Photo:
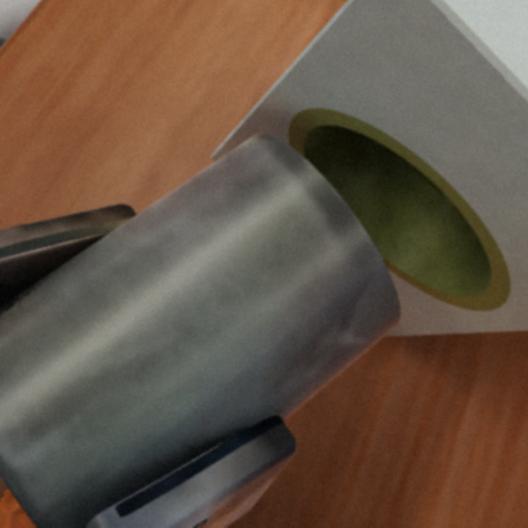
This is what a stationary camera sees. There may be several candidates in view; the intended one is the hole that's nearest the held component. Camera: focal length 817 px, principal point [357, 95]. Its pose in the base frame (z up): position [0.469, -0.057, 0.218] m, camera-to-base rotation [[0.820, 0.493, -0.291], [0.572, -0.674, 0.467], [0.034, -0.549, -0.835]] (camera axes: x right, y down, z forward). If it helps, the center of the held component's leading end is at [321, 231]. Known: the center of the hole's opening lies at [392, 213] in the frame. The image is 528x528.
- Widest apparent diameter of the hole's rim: 237 px
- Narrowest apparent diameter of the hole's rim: 89 px
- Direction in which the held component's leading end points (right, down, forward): [0.76, -0.52, 0.40]
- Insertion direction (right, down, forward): [0.63, -0.64, 0.45]
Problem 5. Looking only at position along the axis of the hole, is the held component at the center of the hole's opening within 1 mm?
No
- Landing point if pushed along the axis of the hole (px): [359, 189]
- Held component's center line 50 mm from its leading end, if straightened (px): [118, 454]
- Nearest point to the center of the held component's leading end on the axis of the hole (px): [354, 257]
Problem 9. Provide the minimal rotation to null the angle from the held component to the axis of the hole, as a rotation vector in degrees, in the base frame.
[1, 0, 10]
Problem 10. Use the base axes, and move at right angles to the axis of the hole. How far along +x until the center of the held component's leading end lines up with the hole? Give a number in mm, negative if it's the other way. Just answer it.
7.9
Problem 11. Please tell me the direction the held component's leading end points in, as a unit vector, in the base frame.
[0.25, 0.97, -0.02]
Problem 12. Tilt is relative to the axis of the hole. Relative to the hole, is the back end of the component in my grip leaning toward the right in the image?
No
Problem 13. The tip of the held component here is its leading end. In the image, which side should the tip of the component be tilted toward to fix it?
Left
